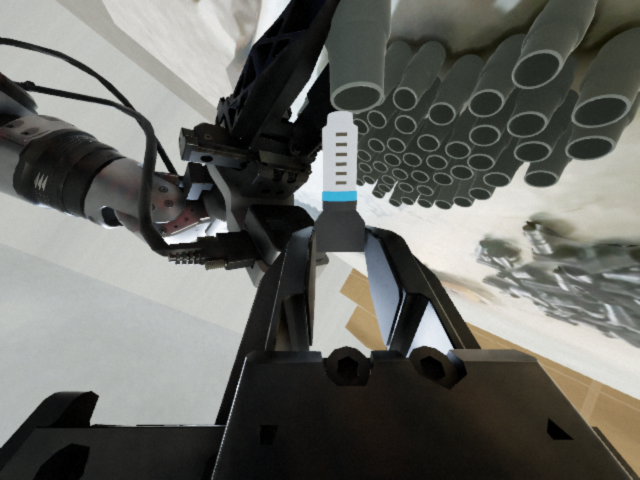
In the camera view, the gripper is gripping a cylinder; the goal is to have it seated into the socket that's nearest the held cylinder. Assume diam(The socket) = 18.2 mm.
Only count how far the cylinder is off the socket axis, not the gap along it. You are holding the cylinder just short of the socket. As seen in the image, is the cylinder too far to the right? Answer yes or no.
No
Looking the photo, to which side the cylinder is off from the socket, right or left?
Left
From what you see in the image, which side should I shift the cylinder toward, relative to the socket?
The right
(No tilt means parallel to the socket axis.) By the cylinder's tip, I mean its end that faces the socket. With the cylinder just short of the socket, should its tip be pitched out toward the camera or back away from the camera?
Back away from the camera
